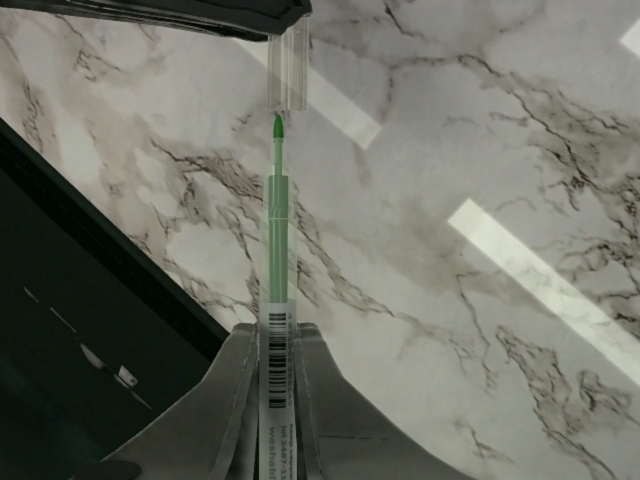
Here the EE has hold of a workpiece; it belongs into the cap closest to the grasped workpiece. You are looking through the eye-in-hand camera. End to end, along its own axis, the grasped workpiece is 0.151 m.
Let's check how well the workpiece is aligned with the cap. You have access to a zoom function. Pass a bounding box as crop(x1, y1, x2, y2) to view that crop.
crop(210, 80, 330, 200)
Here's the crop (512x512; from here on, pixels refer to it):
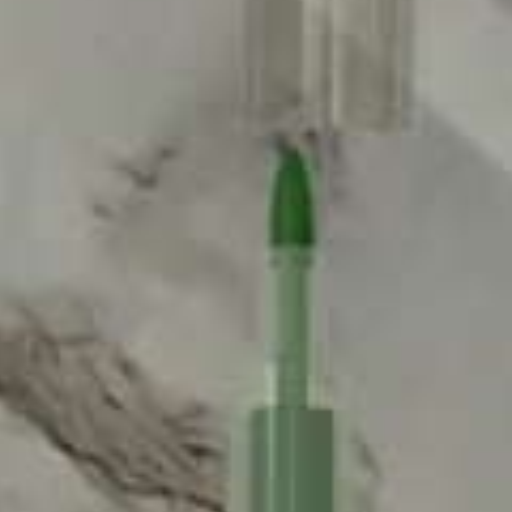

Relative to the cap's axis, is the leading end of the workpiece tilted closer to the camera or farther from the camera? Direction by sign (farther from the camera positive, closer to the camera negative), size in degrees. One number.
10.5

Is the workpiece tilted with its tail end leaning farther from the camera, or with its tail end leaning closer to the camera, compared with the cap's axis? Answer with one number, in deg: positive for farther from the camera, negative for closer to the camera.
-10.5

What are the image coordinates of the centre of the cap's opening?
(327, 129)

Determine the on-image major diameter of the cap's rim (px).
144 px

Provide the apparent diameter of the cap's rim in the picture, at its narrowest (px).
2 px

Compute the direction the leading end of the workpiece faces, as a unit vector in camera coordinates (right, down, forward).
[0.00, -1.00, -0.03]

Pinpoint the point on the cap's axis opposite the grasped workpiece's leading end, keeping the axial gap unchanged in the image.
(327, 147)

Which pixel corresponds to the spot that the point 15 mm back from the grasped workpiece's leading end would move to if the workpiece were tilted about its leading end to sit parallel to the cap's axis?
(289, 394)

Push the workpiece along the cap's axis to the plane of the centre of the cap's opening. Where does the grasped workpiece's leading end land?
(292, 129)

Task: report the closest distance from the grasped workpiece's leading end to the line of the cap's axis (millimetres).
4.1 mm
